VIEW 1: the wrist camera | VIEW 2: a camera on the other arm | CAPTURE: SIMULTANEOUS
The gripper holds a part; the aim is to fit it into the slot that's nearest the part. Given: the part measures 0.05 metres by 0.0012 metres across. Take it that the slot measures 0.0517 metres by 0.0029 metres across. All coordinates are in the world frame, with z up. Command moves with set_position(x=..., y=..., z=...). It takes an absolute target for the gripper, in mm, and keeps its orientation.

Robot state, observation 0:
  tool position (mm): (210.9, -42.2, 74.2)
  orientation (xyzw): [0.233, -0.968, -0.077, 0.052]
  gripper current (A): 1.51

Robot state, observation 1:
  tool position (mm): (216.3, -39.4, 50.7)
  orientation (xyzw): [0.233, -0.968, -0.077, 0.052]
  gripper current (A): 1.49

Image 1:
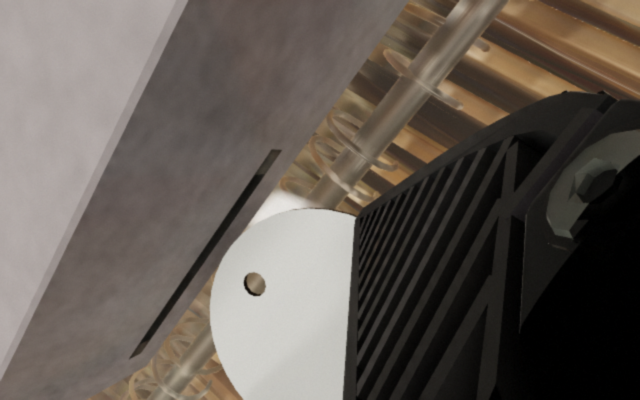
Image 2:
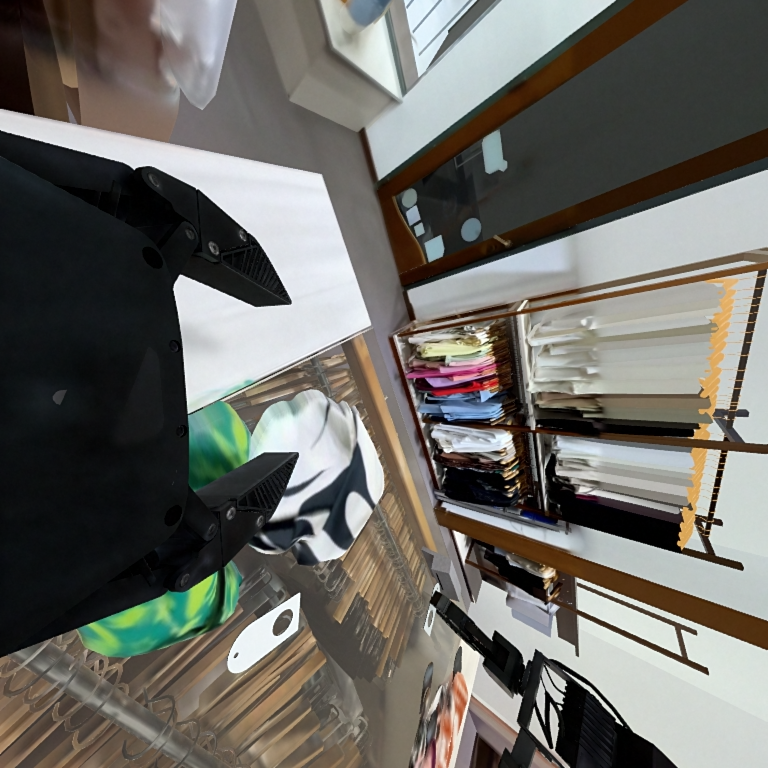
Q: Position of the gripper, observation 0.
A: (210.9, -42.2, 74.2)
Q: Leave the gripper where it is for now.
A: set_position(x=216.3, y=-39.4, z=50.7)
